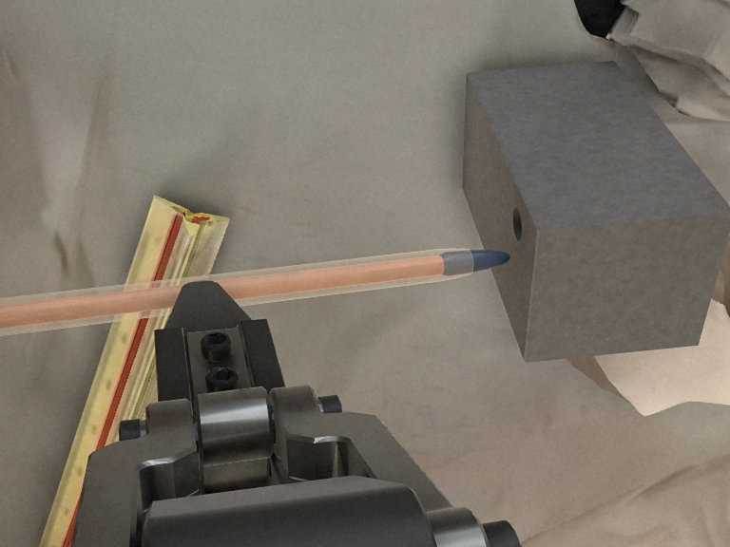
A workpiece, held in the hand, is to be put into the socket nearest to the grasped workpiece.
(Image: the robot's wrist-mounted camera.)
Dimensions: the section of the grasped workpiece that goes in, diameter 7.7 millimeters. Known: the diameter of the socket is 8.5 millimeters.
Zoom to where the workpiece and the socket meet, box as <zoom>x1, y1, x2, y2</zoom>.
<zoom>390, 140, 580, 330</zoom>
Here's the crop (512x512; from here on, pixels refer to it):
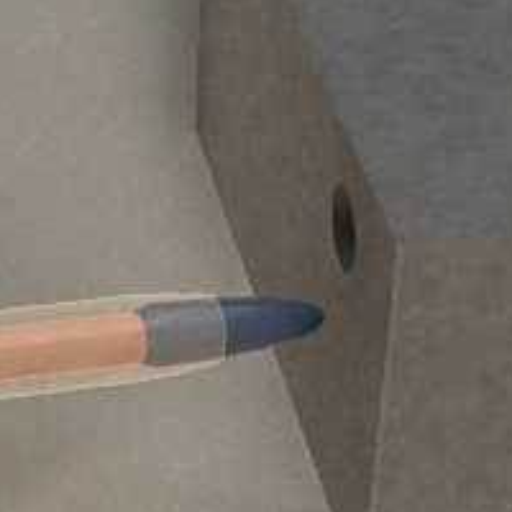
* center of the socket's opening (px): (343, 228)
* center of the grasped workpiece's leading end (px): (322, 316)
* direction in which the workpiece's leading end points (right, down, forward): [0.95, -0.11, 0.29]
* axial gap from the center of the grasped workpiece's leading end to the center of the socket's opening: 3.4 mm
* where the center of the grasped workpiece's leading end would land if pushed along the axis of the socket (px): (358, 312)
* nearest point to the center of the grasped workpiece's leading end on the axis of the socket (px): (307, 231)
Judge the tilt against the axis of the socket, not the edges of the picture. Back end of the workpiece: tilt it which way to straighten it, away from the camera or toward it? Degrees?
Away from the camera, 14°
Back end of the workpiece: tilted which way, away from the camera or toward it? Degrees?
Toward the camera, 14°
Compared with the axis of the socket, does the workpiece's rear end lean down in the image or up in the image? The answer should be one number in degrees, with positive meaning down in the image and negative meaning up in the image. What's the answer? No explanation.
+1
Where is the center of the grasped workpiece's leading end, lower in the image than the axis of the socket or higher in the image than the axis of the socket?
lower
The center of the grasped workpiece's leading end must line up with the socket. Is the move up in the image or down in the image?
up
